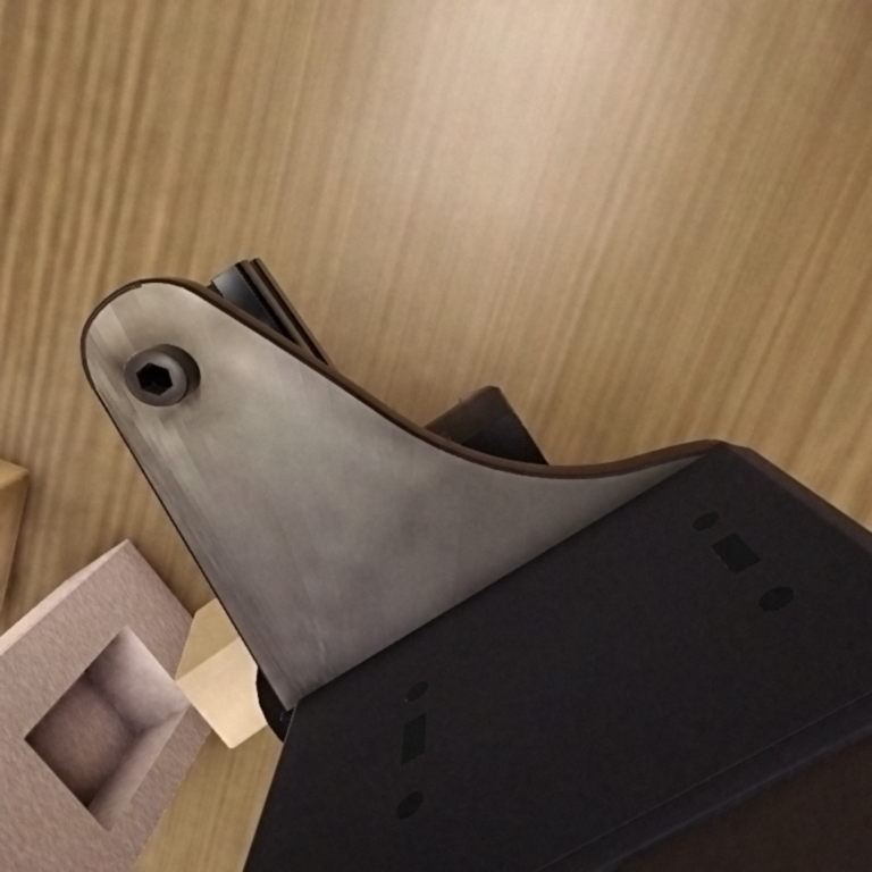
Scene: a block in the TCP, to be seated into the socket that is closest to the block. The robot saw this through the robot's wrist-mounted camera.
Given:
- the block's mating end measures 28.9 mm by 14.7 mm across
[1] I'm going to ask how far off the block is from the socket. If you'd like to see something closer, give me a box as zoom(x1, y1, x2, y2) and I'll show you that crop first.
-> zoom(0, 422, 450, 872)
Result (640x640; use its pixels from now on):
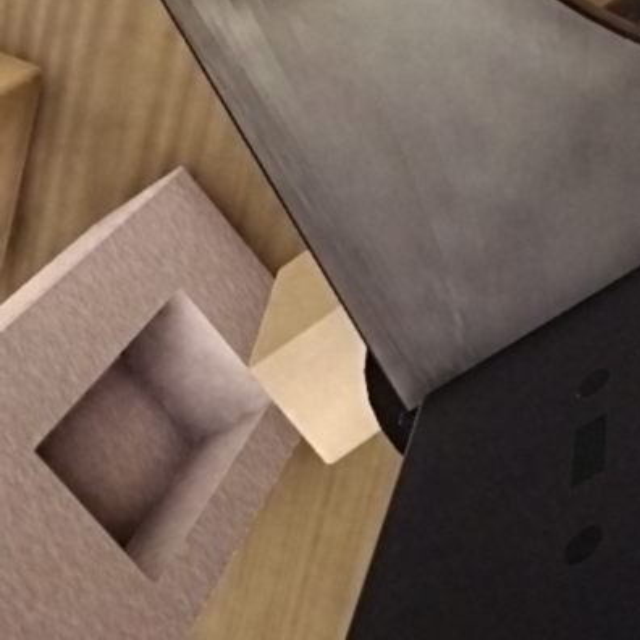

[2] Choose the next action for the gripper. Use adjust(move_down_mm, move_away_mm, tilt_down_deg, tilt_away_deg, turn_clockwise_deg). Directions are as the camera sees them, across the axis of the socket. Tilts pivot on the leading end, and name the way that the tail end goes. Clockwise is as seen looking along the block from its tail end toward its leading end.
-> adjust(-2.0, -2.6, 4, -16, 3)

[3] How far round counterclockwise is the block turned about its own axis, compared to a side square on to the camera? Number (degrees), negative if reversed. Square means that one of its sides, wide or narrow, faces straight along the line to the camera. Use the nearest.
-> +18
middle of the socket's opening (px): (168, 420)
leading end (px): (300, 360)
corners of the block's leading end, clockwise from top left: (277, 269), (344, 351), (327, 469), (245, 372)
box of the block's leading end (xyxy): [245, 269, 344, 469]
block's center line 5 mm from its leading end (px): (335, 336)
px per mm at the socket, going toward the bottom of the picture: 8.2
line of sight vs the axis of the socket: 49°
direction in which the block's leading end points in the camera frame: [-0.82, 0.57, -0.04]
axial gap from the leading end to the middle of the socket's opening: 18.3 mm
